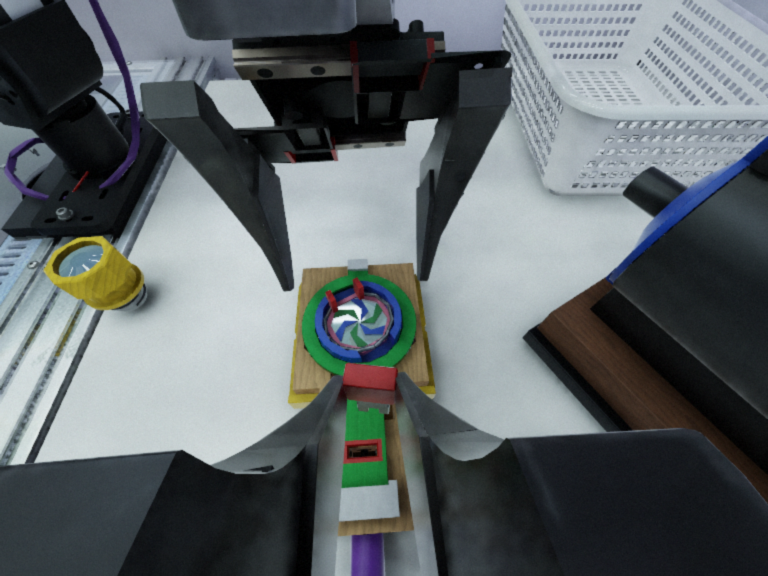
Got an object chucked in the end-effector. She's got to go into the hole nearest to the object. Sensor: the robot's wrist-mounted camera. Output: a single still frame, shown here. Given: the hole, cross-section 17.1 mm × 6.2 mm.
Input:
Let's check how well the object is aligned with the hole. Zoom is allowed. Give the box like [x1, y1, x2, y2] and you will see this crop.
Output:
[300, 350, 440, 490]
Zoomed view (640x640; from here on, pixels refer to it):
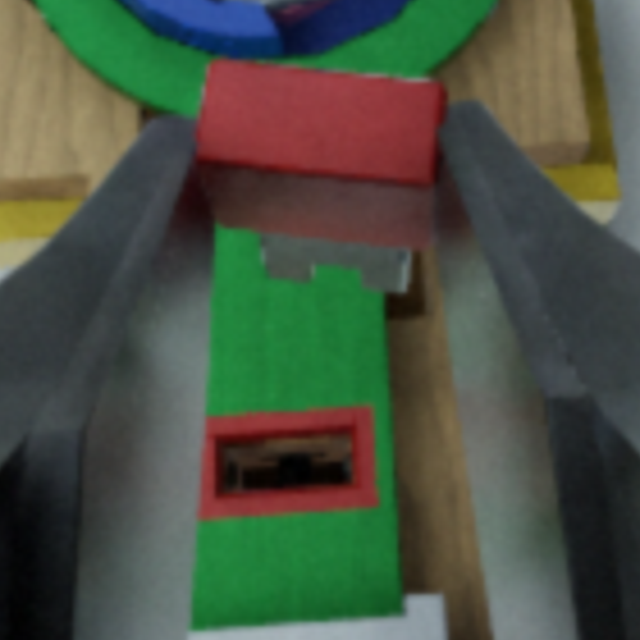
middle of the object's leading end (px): [340, 272]
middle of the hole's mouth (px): [286, 461]
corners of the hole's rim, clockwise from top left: [219, 438], [352, 428], [355, 484], [219, 494]
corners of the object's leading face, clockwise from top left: [282, 251], [402, 265], [399, 294], [277, 280]
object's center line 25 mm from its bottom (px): [332, 209]
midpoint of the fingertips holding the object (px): [320, 94]
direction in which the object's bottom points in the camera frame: [0.01, 0.57, 0.82]
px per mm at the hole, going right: 7.7
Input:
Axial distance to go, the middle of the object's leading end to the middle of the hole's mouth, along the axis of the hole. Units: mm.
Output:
Hard to tell from nearly end-on: probably 15 to 38 mm. A side view would help.
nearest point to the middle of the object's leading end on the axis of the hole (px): [270, 430]
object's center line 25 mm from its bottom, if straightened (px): [334, 220]
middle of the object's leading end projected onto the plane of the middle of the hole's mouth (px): [346, 323]
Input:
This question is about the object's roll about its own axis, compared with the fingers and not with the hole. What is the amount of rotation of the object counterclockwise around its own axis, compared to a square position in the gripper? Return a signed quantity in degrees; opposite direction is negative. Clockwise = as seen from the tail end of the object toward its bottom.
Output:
-10
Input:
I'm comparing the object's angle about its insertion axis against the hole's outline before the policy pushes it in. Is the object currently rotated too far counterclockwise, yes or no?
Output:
No.
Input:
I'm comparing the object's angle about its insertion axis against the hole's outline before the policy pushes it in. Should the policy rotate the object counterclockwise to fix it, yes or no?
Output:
Yes.
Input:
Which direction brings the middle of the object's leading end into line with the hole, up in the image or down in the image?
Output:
down
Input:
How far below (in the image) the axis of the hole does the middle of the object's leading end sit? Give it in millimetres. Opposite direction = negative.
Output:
-16.8
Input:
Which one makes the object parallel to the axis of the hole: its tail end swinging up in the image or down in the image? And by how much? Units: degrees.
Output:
3° down
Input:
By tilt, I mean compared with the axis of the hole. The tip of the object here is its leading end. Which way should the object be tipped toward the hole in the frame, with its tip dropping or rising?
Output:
rising
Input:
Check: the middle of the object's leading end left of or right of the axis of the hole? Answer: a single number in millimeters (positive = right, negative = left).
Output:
+7.5
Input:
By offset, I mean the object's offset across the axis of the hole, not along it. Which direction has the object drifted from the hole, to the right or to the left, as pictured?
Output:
It has drifted to the right.
